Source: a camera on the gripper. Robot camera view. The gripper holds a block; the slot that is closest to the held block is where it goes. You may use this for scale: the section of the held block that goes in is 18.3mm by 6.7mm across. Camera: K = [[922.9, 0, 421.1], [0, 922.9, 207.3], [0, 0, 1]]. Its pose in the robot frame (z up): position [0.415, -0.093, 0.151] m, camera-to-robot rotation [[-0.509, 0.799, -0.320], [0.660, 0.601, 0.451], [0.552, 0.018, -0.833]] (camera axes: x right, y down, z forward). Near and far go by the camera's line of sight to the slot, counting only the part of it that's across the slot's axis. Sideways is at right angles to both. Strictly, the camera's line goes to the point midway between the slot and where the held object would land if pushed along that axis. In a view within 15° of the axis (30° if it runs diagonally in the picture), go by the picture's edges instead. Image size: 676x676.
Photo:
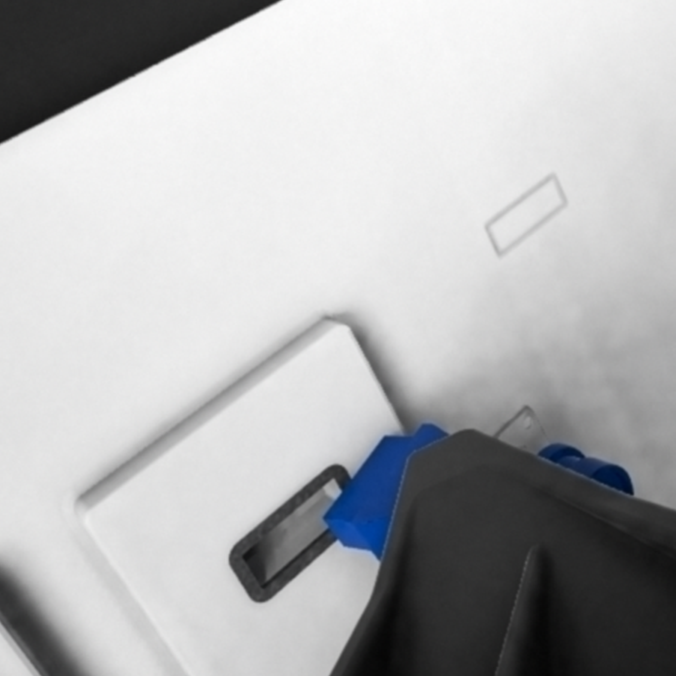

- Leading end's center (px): (365,489)
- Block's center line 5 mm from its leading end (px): (384,491)
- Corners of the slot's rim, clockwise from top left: (240,555), (335,475), (354,510), (262,590)
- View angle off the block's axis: 40.3 degrees
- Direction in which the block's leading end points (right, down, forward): [-0.69, 0.16, 0.71]
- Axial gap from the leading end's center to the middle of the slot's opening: 2.9 mm
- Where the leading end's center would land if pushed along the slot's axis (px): (356,484)
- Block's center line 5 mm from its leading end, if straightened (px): (380,497)

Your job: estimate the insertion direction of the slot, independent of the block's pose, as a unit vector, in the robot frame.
[0.00, 0.00, -1.00]

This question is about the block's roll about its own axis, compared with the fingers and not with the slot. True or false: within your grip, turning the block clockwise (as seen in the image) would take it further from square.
True

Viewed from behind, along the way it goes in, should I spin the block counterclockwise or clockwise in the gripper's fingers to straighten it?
counterclockwise

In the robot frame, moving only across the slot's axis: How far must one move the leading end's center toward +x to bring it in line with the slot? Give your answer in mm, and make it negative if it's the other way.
11.1

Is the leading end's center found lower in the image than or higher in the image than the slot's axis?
Higher

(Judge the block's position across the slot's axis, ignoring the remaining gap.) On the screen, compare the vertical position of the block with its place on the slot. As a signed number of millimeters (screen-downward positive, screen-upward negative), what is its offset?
-11.1 mm

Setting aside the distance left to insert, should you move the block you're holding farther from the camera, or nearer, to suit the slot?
Nearer

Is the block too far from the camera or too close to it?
Too far from the camera, by 5.0 mm.

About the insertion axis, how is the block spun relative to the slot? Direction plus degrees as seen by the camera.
CCW 5.3°

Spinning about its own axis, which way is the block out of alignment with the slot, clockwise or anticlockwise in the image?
It's out anticlockwise.

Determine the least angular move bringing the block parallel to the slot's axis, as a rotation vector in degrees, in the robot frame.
[2, 15, 0]

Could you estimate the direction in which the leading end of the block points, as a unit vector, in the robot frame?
[0.25, -0.04, -0.97]

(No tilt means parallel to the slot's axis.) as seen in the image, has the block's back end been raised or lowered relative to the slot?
it's been raised.

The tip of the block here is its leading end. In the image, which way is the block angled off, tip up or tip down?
Tip down

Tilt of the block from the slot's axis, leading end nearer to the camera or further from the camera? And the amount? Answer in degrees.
Nearer, 2.5 degrees

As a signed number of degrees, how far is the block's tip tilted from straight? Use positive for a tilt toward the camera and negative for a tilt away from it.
+2.5°
